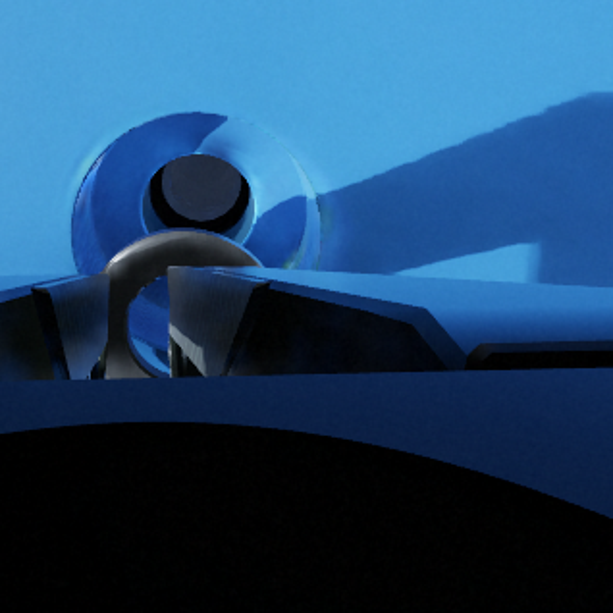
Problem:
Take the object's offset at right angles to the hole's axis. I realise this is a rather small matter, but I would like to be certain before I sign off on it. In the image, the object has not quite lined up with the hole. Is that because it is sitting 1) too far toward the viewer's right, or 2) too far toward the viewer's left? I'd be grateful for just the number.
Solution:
2

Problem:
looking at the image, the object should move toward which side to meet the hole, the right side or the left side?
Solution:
the right side

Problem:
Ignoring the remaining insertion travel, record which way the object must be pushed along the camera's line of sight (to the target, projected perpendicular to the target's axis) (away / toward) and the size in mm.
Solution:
Toward, 11.5 mm
